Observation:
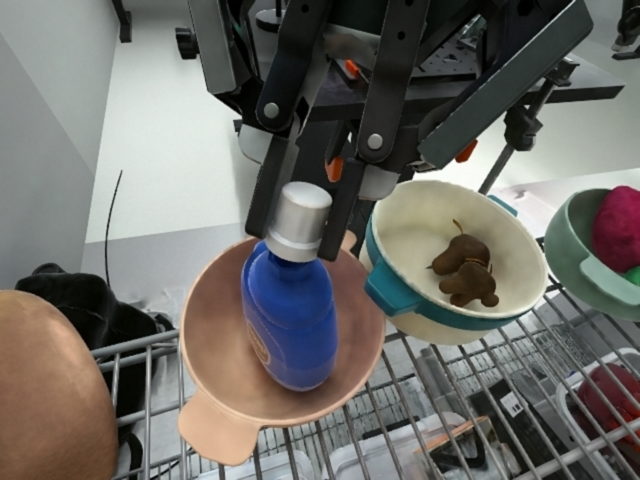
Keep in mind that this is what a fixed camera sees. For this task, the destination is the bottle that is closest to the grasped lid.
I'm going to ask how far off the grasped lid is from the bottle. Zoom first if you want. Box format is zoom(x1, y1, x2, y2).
zoom(220, 180, 360, 320)
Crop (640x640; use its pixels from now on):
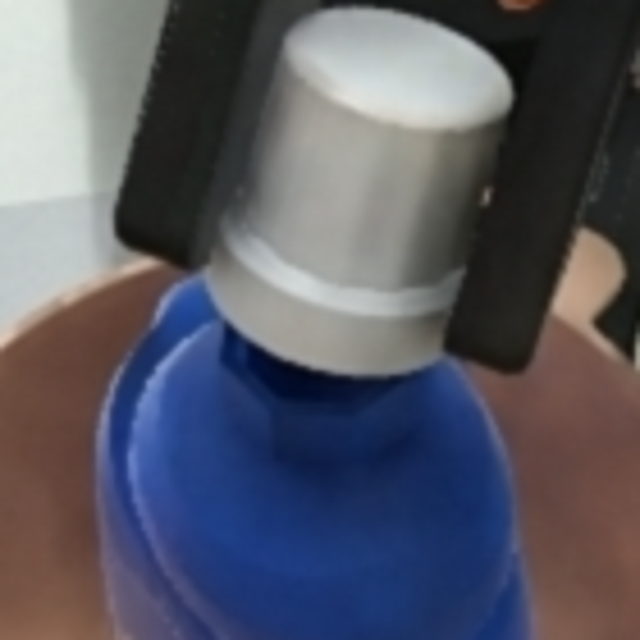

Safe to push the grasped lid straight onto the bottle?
Not yet. Tilt the grasped lid's top 13° to the left and 16° toward the viewer, pivoting on its lower end. Shift the grasped lid 1 mm to the left and 1 mm away from the viewer. Then guide it straight on.

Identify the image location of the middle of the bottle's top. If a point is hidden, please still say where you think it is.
(321, 332)

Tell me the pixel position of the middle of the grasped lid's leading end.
(337, 289)

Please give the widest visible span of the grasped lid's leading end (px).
270 px

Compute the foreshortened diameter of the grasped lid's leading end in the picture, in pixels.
157 px

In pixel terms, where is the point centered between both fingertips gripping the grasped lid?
(333, 294)

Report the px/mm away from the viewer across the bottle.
8.5

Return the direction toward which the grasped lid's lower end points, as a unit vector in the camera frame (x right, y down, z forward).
[-0.27, 0.79, 0.55]

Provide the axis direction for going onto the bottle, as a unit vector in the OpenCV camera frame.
[-0.07, 0.62, 0.78]

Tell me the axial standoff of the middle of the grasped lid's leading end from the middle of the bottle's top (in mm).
8 mm

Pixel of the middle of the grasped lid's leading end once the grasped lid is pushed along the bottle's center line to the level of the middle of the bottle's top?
(337, 338)

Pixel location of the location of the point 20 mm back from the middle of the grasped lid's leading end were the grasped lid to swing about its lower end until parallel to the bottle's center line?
(338, 136)

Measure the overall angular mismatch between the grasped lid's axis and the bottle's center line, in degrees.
20°
